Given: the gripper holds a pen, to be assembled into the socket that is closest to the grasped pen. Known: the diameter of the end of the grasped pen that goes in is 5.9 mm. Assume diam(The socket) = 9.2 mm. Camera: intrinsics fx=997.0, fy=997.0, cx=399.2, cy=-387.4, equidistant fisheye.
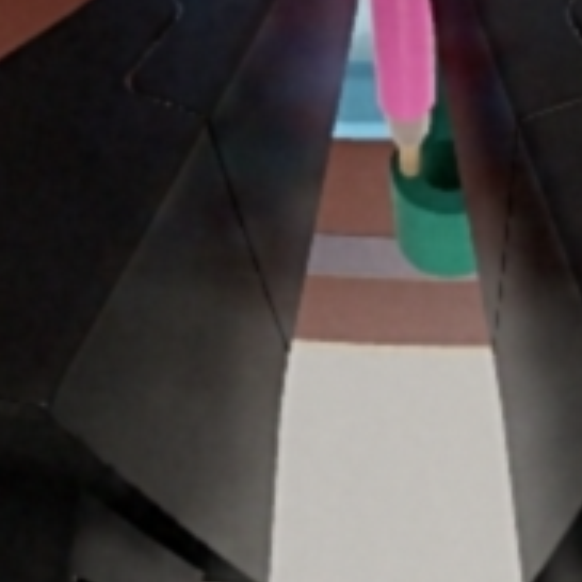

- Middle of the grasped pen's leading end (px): [410, 169]
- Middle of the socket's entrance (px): [450, 164]
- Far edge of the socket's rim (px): [449, 138]
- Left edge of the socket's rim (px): [418, 165]
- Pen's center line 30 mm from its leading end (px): [403, 49]
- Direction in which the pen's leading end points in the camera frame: [0.04, 0.88, 0.47]
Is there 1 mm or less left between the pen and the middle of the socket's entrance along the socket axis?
Yes
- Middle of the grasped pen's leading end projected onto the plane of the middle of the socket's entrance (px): [410, 171]
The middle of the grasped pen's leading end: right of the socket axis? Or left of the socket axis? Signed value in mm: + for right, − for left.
-5.7
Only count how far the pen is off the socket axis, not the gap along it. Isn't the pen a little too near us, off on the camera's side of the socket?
Yes
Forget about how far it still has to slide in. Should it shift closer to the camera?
No
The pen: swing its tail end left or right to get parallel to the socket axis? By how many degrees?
0 deg
